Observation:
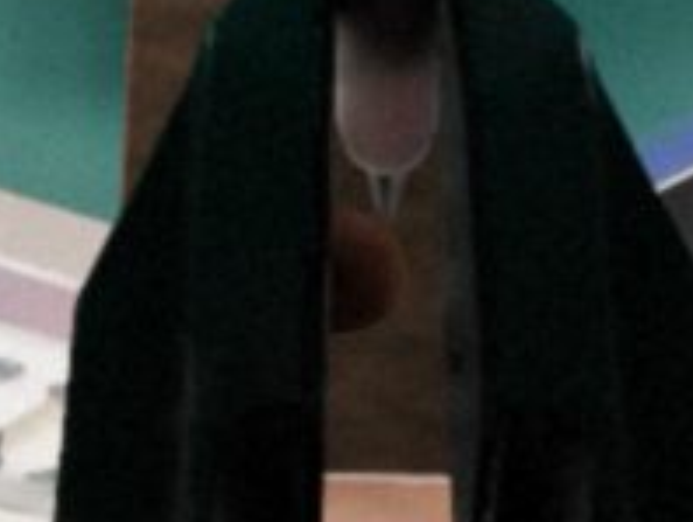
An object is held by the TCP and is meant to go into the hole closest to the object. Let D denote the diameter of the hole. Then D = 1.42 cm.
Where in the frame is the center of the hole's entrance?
(337, 269)
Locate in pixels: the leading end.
(386, 217)
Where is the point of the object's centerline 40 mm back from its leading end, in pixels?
(387, 59)
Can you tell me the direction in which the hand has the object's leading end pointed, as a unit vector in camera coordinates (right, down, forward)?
[0.06, 0.32, 0.95]
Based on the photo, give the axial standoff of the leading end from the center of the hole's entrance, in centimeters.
0.58 cm
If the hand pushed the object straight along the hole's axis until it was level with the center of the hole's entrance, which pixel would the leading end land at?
(382, 244)
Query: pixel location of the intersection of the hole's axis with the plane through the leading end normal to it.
(341, 244)
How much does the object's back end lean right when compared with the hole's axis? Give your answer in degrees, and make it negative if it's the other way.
-3
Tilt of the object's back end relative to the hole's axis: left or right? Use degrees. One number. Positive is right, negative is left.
-3
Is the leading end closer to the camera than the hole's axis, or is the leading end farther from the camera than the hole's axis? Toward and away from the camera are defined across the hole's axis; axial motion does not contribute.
Farther
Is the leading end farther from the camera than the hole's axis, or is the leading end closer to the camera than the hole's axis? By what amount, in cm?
Farther, 0.37 cm
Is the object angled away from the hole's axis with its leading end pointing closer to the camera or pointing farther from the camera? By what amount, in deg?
Farther, 9°
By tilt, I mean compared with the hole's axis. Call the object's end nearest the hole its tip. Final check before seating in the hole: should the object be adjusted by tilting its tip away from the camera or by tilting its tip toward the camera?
It should be adjusted by tilting its tip 9° toward the camera.
